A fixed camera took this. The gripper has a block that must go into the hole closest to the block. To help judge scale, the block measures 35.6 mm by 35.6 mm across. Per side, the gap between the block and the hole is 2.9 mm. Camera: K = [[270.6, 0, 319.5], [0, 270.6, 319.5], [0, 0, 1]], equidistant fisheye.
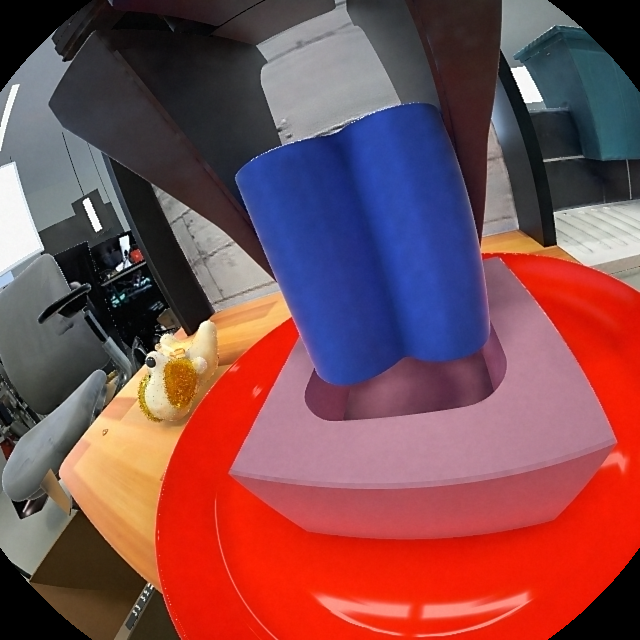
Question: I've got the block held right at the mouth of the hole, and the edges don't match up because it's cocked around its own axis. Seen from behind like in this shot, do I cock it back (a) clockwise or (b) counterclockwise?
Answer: a

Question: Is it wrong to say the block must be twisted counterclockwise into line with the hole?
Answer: Yes

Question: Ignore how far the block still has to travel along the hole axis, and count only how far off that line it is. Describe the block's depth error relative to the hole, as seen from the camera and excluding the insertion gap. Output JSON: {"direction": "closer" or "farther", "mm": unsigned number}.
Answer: {"direction": "farther", "mm": 2}

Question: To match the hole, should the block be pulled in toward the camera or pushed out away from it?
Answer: Pulled in

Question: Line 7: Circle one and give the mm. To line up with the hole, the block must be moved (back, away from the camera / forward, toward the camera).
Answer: Forward, toward the camera, 2 mm

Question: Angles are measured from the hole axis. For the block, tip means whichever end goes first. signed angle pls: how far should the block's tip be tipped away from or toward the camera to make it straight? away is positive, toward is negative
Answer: +6°

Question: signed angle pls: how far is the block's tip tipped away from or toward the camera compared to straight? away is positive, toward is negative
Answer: -6°

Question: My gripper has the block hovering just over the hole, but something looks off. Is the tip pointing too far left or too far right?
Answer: Too far left.
